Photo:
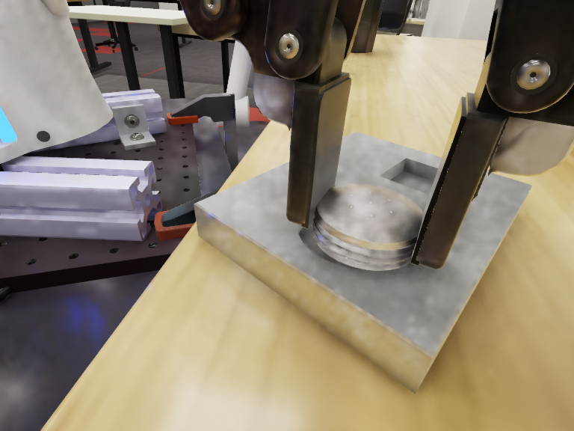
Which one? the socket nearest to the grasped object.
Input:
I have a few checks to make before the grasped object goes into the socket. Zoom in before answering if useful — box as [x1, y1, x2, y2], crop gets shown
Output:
[250, 120, 520, 390]
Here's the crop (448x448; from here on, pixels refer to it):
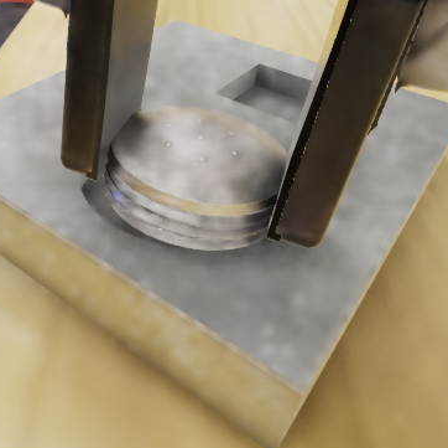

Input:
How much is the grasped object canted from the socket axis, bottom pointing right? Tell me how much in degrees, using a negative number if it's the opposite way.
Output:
-1

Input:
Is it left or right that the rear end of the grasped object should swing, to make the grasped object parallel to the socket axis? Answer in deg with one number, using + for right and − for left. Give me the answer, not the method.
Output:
-1

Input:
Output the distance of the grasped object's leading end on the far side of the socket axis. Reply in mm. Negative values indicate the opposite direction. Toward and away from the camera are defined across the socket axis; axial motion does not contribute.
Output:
-7.1

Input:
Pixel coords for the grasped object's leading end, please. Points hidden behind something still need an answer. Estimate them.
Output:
(189, 189)

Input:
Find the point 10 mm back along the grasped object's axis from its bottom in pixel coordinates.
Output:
(200, 140)

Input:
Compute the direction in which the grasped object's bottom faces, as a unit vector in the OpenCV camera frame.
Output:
[-0.05, 0.83, 0.56]

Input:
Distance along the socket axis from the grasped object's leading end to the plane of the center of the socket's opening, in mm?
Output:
4.0 mm

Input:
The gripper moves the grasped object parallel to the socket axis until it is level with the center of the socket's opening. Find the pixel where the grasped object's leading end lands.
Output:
(185, 207)
